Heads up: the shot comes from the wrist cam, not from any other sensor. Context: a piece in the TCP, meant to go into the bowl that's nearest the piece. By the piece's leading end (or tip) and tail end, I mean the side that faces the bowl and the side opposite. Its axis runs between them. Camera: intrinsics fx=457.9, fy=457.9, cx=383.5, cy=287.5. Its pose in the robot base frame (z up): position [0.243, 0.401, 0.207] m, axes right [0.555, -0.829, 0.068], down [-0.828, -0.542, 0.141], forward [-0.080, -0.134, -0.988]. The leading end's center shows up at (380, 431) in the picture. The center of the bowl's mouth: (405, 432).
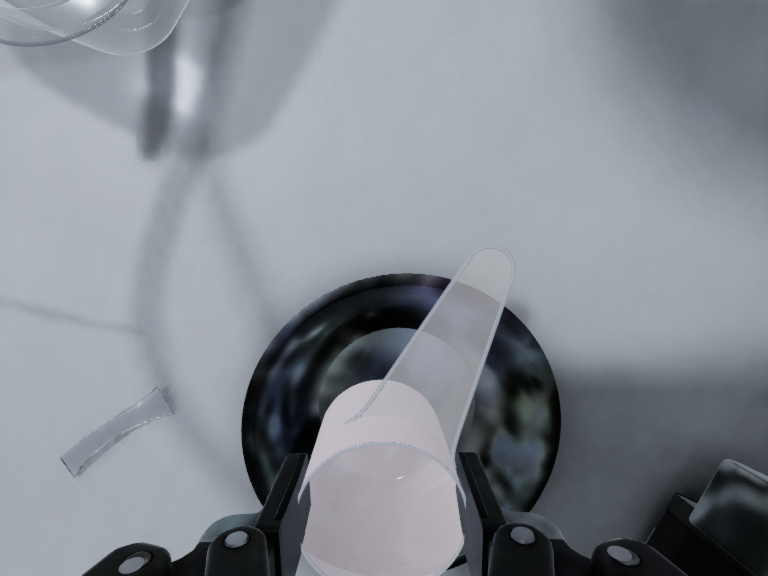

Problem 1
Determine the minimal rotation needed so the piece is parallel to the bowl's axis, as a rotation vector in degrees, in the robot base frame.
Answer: [0, 5, 0]
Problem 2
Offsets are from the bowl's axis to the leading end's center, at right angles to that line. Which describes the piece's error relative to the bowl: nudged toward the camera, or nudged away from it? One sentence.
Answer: It's nudged toward the camera.
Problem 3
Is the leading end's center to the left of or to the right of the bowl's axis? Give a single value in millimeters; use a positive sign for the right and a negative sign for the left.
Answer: -9.5
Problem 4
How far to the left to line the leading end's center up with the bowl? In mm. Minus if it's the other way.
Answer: -9.5
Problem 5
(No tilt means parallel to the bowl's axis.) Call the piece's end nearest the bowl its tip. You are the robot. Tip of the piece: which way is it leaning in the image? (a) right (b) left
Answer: a
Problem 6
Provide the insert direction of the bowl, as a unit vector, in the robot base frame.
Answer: [0.00, 0.00, -1.00]
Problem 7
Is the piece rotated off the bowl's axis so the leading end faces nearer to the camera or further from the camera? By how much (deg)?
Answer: nearer, 3°
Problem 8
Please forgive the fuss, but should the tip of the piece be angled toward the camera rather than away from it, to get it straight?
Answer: No
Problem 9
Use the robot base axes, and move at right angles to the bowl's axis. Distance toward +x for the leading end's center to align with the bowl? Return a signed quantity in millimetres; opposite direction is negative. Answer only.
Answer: 0.0
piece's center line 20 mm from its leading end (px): (380, 462)
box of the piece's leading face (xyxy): [323, 378, 437, 482]
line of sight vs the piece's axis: 29°
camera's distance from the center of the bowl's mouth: 19.7 cm
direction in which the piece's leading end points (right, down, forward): [-0.01, -0.21, 0.98]
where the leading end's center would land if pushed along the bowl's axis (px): (378, 416)
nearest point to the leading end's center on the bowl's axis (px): (409, 449)
